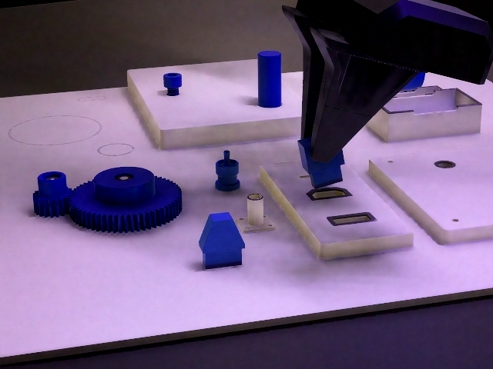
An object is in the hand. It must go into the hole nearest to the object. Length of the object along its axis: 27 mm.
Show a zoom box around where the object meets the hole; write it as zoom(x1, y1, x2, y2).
zoom(280, 140, 380, 240)
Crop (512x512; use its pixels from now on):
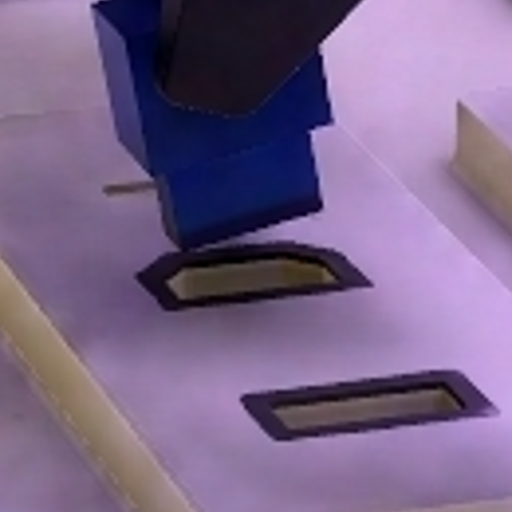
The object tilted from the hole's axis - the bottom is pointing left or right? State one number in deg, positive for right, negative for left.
10
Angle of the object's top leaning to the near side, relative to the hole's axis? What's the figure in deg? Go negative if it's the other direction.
3
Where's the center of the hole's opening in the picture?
[247, 273]
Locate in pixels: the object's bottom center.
[241, 218]
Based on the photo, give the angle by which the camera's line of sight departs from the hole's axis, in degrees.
68
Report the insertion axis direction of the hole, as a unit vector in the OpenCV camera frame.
[0.02, 0.93, 0.37]
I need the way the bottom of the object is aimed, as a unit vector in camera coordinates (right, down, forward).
[0.20, 0.89, 0.41]
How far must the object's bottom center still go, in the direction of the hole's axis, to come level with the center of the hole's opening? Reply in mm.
6 mm
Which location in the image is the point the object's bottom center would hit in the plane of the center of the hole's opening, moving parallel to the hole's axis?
[240, 274]
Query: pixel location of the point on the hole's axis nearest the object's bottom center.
[248, 217]
